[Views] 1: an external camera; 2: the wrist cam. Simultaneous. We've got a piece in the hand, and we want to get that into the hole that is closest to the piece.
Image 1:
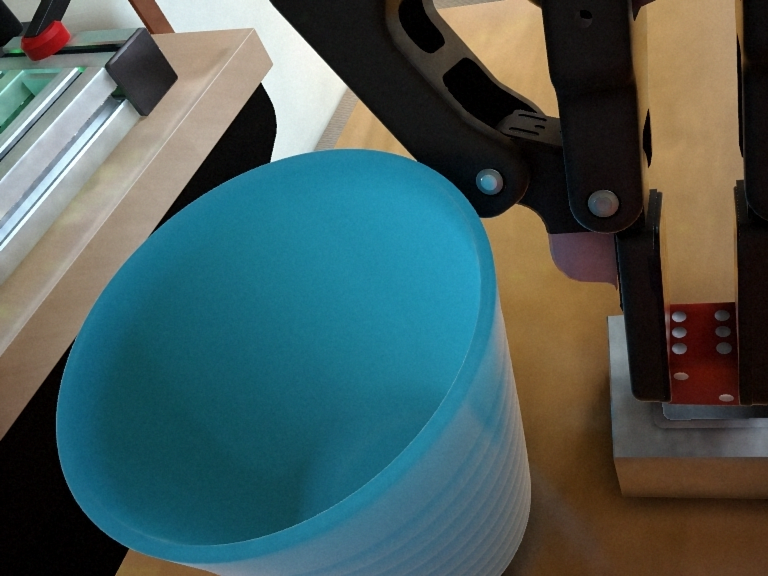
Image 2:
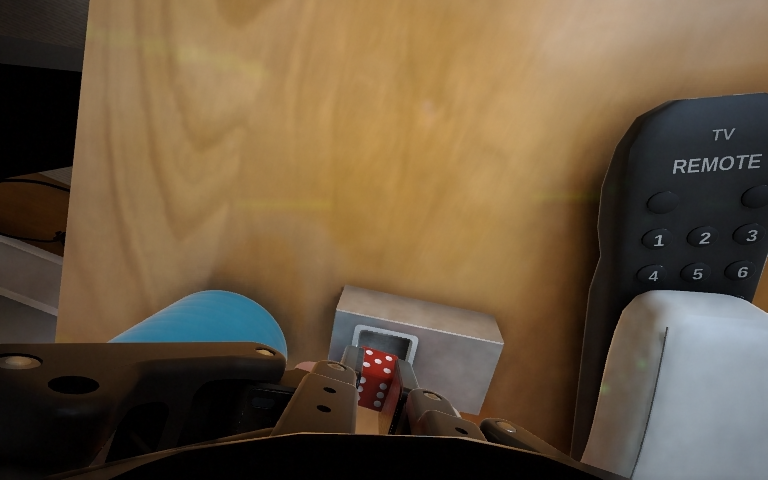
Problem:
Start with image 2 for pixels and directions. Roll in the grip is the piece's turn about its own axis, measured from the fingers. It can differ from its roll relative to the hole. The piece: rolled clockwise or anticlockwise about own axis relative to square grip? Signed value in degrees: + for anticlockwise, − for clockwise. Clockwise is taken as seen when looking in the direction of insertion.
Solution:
1
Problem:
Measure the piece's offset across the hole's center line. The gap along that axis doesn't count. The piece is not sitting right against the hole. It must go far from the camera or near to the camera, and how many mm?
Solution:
Near to the camera, by 2.2 mm.
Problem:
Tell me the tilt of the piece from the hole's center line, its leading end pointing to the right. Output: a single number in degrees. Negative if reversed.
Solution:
1
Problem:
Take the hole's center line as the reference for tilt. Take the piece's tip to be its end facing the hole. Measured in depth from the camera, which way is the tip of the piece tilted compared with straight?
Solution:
Away from the camera
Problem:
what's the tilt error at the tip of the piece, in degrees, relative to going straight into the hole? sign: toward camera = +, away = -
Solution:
-3°
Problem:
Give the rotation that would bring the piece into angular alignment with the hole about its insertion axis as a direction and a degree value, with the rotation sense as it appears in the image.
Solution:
anticlockwise 5 deg
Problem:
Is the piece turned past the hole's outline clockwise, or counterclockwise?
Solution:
clockwise
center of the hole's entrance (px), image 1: (712,373)
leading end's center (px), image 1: (704,375)
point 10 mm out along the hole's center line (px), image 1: (713,348)
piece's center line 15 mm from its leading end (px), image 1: (700,332)
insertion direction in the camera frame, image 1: [0.34, 0.59, 0.73]
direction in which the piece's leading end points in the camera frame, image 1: [0.36, 0.63, 0.69]
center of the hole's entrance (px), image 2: (381,356)
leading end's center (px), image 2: (374,366)
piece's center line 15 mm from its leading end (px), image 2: (370,391)
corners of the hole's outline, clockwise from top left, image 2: (359,328), (413,339), (402,383), (351,372)
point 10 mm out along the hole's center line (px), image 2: (379,373)
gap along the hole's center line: 3.5 mm
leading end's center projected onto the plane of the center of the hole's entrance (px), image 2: (375,360)
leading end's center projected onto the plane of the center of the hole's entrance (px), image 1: (704,383)
